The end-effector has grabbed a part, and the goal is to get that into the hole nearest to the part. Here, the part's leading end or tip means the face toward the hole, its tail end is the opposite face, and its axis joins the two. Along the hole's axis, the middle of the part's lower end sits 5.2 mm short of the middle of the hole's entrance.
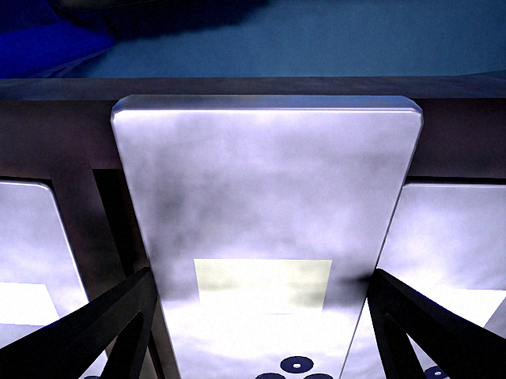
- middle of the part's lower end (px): (261, 293)
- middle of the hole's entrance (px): (223, 321)
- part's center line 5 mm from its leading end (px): (261, 304)
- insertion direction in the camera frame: [0.01, -0.58, 0.82]
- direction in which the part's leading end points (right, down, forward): [0.01, -0.59, 0.81]
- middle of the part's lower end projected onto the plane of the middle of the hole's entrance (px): (261, 282)
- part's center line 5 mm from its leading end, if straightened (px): (261, 304)
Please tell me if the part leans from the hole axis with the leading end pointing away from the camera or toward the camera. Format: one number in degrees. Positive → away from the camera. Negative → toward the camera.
-1
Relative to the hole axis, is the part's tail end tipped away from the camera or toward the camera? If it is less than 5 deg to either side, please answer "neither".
neither
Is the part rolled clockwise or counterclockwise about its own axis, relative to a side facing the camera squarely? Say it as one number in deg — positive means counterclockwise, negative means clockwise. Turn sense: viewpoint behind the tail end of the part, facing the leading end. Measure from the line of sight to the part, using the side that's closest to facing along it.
-1
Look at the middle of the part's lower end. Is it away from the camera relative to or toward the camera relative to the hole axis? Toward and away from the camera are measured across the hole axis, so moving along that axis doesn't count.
toward
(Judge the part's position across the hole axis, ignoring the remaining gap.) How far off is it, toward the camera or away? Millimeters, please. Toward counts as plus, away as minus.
+27.7 mm
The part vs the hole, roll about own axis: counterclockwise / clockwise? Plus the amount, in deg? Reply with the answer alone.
counterclockwise, 1 deg
